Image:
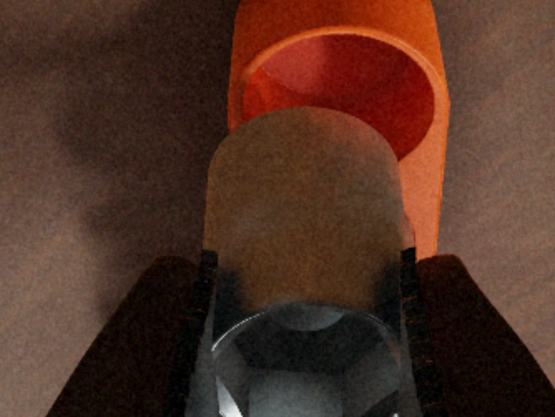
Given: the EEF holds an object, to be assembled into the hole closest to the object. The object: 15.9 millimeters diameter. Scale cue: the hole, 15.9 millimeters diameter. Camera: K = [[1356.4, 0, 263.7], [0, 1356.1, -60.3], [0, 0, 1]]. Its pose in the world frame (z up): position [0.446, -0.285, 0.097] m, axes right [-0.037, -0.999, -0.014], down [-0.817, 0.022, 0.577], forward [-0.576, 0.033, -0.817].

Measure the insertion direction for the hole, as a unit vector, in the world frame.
[0.00, 0.00, -1.00]
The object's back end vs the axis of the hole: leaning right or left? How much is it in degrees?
1° right
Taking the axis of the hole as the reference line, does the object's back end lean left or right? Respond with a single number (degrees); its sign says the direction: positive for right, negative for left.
1
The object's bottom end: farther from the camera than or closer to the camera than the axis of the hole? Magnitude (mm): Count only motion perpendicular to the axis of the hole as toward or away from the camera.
3.0 mm farther
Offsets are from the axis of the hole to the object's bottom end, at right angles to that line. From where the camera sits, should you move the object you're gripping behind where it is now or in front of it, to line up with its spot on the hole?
In front
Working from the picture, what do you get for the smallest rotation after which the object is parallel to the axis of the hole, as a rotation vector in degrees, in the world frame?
[-1, -3, 0]
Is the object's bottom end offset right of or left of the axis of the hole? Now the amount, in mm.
3.0 mm left
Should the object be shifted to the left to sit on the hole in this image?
No
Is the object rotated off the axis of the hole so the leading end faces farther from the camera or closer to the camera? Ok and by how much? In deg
3° farther
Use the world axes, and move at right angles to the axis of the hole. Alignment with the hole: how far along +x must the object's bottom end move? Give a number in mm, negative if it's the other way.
3.0
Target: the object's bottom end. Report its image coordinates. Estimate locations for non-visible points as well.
(303, 176)
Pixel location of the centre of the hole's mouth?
(338, 108)
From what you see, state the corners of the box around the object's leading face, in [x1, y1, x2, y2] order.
[208, 102, 399, 246]
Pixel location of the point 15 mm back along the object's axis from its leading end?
(308, 317)
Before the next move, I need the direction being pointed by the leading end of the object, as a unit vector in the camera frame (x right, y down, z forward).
[0.00, -0.54, 0.84]
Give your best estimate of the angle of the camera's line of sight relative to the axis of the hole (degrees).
42
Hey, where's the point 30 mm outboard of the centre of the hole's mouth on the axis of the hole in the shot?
(352, 416)
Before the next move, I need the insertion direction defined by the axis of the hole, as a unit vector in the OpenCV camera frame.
[0.01, -0.58, 0.82]
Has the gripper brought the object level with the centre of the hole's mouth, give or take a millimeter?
no
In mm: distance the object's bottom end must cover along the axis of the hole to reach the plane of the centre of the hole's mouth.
4.9 mm
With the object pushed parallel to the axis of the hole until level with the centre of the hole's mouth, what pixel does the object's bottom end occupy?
(303, 135)
